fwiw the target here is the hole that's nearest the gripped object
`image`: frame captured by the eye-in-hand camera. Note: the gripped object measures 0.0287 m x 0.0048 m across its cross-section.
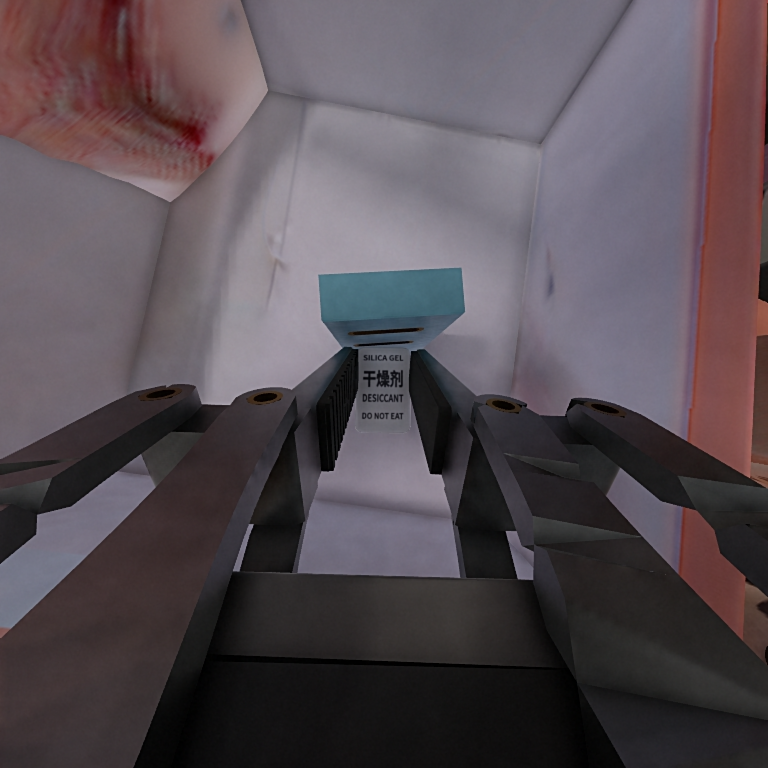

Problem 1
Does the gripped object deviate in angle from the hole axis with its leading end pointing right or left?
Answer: Right
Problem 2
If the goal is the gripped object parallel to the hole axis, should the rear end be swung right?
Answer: Yes
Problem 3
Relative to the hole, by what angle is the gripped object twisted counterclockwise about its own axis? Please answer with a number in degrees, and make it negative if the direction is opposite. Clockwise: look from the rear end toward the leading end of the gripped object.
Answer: 3
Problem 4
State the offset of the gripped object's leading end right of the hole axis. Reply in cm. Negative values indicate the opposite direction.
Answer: -0.01
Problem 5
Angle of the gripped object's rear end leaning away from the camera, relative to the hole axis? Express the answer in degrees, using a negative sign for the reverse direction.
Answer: -7
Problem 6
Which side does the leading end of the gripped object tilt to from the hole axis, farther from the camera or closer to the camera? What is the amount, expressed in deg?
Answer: Farther, 7 degrees
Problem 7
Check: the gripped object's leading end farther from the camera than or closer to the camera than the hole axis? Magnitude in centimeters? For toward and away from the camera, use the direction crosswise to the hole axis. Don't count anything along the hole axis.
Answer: Hard to tell from this view: somewhere between 1.50 cm closer and 0.30 cm closer. A closer look or another angle would help.
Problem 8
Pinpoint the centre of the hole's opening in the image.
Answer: (383, 343)
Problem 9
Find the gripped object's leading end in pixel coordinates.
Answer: (383, 347)
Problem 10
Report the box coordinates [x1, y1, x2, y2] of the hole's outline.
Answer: [356, 341, 410, 346]
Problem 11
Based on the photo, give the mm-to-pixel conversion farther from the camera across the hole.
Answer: 0.4
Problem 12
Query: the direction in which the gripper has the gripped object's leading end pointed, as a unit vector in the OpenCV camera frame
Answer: [0.01, -0.99, 0.14]
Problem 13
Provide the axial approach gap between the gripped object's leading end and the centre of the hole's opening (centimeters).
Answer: 0.29 cm
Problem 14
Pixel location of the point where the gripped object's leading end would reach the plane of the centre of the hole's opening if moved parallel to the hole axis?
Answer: (383, 341)
